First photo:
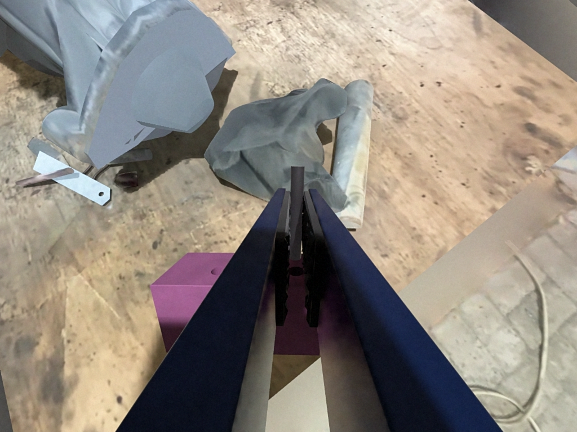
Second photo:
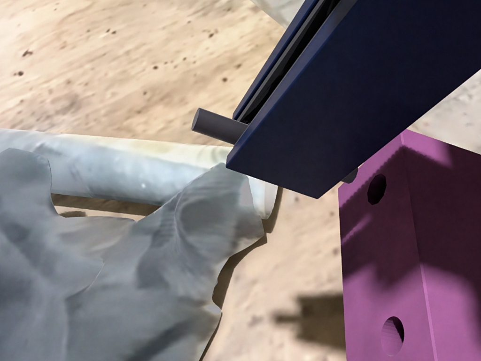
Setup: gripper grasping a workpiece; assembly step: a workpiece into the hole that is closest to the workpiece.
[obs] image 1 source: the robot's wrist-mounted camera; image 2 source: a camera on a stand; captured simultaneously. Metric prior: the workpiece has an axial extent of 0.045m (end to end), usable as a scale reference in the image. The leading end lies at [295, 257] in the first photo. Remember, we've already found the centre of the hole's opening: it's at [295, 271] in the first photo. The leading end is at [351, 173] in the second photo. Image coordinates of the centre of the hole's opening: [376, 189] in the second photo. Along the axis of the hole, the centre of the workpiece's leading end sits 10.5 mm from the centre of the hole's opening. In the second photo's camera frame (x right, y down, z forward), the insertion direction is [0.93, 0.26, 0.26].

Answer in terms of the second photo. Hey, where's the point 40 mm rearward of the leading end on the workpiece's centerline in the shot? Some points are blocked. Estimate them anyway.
[214, 125]
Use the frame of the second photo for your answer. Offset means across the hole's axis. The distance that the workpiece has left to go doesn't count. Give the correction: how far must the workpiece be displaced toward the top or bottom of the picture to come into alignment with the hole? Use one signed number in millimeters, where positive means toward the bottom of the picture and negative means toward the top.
+2.2 mm
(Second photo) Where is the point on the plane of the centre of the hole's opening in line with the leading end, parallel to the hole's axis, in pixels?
[385, 183]
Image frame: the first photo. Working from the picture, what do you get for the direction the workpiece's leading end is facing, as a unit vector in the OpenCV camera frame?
[-0.01, 0.95, 0.31]
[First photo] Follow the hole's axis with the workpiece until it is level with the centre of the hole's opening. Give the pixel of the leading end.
[294, 275]
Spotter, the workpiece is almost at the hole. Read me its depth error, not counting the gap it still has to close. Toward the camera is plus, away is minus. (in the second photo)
+3.5 mm
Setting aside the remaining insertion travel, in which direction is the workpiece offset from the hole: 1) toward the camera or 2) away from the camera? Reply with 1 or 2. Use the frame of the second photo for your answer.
1
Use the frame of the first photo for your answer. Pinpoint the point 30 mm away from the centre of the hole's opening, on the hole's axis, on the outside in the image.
[296, 218]
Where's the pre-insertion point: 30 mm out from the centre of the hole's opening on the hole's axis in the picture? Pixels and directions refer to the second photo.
[280, 160]
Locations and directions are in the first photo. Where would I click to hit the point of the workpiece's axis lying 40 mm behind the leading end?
[297, 177]
